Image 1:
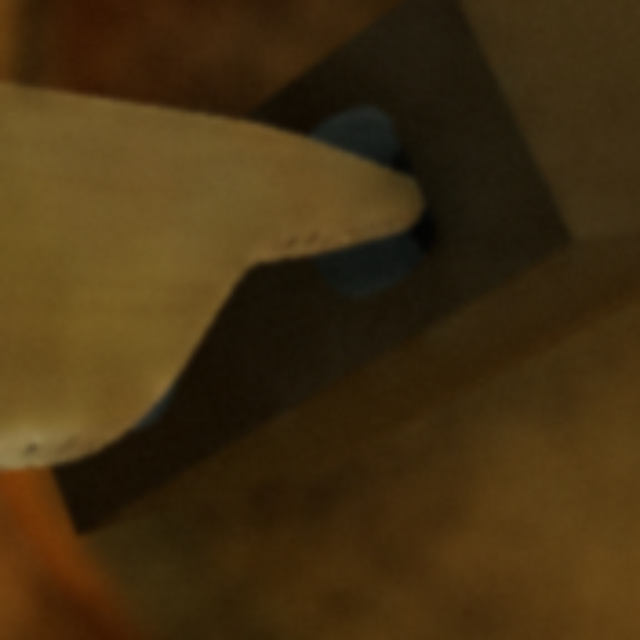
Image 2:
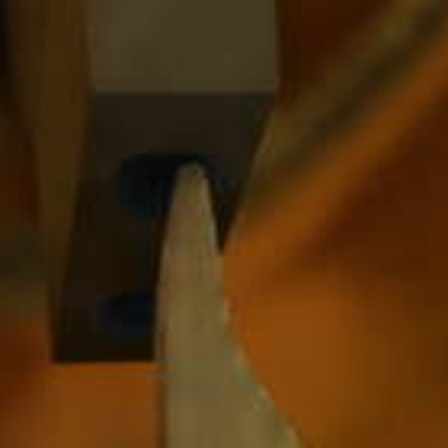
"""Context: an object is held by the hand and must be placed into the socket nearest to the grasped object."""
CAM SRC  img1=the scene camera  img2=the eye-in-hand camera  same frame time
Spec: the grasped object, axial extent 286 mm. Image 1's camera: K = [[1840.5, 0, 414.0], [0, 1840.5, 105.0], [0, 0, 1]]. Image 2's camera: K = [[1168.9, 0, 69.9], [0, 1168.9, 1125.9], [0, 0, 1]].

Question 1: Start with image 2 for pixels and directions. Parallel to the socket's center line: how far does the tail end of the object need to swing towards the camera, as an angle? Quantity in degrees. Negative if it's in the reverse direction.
-5
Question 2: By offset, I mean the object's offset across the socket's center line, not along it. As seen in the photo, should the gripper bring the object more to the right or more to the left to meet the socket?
It should bring it more to the left.
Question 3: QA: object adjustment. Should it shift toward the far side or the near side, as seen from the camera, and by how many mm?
Far side, 4 mm
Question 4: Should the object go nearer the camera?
No
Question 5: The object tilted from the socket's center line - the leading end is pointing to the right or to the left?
Right
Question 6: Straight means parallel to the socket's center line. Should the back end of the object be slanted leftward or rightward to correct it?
It should be slanted rightward.
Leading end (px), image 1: [400, 208]
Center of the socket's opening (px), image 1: [357, 202]
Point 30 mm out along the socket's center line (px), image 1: [89, 225]
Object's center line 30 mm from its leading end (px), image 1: [140, 188]
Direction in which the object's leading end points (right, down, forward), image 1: [0.54, 0.09, 0.84]
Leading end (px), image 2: [189, 174]
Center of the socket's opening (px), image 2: [163, 186]
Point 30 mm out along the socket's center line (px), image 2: [177, 418]
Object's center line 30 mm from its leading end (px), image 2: [191, 403]
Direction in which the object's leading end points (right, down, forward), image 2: [-0.01, -1.00, -0.01]
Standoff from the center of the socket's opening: 1 mm
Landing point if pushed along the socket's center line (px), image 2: [189, 163]
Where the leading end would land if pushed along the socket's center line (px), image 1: [410, 207]
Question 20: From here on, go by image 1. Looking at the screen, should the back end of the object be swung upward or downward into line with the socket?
downward
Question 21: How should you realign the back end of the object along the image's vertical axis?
Tilt it down
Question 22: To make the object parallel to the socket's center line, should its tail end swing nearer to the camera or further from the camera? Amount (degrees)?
Further, 2°
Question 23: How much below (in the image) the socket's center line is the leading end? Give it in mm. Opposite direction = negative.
1
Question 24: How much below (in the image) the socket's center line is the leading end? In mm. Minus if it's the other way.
1
